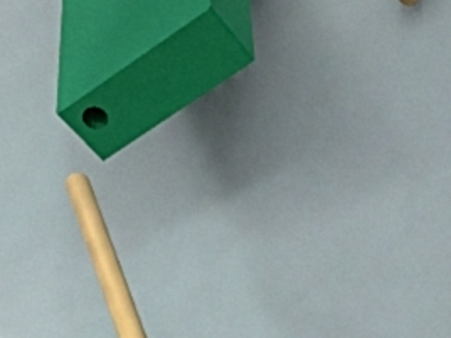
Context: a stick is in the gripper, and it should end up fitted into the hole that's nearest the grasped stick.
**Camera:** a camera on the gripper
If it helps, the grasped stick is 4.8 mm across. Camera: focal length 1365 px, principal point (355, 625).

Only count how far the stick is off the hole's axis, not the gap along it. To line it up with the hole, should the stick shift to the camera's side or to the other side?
the other side
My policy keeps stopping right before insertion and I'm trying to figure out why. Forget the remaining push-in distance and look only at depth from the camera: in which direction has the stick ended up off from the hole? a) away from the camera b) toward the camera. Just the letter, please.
b
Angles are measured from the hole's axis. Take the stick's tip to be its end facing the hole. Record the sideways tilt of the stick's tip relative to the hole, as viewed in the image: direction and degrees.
Left, 14°
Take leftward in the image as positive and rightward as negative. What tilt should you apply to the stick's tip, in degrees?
-14°
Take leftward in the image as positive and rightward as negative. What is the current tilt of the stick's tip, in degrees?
14°
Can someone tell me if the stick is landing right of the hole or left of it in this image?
It's landing left of it.
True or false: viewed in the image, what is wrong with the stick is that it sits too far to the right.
False
